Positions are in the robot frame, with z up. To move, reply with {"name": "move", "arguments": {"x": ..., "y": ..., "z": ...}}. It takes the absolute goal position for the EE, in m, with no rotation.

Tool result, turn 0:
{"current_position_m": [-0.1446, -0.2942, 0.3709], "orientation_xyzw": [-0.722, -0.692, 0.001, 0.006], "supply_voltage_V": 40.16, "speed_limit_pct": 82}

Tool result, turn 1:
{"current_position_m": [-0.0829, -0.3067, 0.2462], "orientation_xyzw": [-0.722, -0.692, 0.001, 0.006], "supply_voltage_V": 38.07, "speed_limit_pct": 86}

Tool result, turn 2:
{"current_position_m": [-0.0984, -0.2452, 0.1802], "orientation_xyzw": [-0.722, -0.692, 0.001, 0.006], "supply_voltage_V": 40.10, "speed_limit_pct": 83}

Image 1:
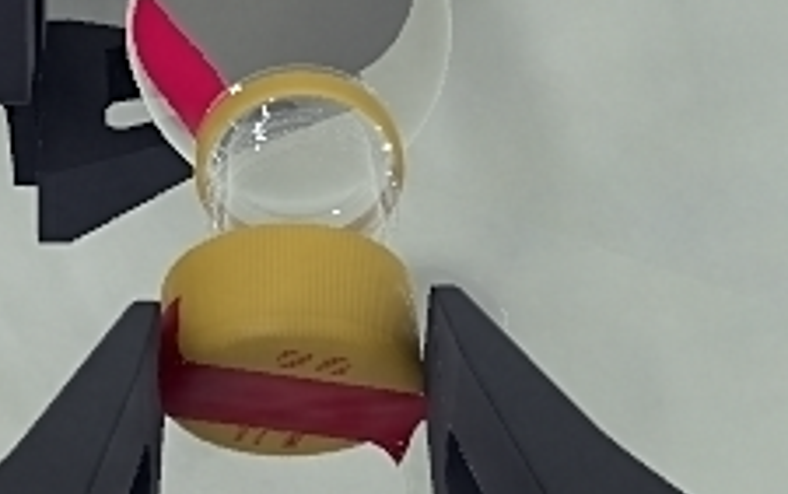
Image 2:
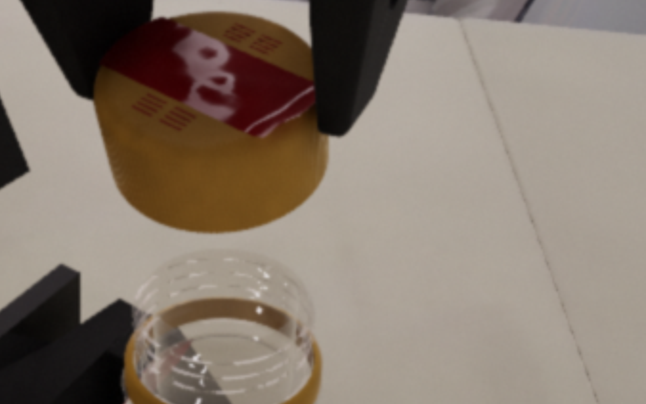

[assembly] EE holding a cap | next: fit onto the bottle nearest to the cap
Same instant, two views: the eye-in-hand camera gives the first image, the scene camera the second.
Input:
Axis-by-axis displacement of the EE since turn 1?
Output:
[-0.0155, 0.0615, -0.0660]

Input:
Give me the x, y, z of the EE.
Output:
[-0.0984, -0.2452, 0.1802]

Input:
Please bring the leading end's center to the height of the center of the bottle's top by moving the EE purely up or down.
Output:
{"name": "move", "arguments": {"x": -0.0984, "y": -0.2452, "z": 0.1604}}
